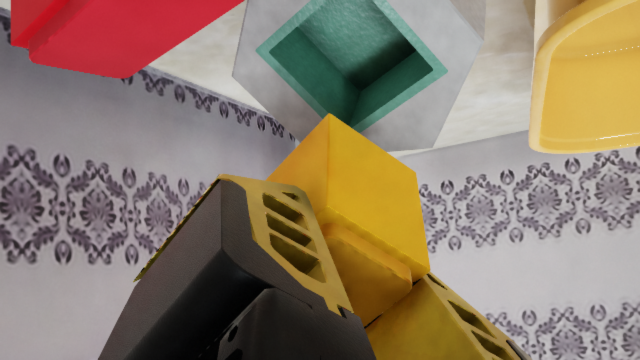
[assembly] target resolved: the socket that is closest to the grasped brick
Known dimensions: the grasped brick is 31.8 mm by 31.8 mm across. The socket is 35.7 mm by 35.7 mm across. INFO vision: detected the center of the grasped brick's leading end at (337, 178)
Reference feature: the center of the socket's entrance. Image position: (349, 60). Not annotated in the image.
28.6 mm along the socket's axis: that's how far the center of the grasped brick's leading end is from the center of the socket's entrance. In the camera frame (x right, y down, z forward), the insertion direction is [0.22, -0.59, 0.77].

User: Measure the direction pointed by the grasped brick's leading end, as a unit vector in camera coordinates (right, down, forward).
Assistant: [0.02, -0.61, 0.79]
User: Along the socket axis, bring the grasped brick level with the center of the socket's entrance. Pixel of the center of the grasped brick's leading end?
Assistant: (355, 125)
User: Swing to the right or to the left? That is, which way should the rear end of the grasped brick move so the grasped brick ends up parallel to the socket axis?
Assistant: Left
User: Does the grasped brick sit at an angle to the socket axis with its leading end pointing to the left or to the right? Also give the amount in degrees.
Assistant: Left, 10.8°
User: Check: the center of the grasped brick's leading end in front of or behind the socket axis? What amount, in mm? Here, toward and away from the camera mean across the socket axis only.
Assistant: Behind, 21 mm
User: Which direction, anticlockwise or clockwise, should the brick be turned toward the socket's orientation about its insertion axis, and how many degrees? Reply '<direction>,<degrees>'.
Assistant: clockwise,7.1
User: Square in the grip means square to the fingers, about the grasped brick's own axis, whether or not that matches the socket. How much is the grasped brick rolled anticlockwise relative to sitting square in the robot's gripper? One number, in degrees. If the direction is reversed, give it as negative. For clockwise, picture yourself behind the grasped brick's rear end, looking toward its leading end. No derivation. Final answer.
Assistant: -1.7
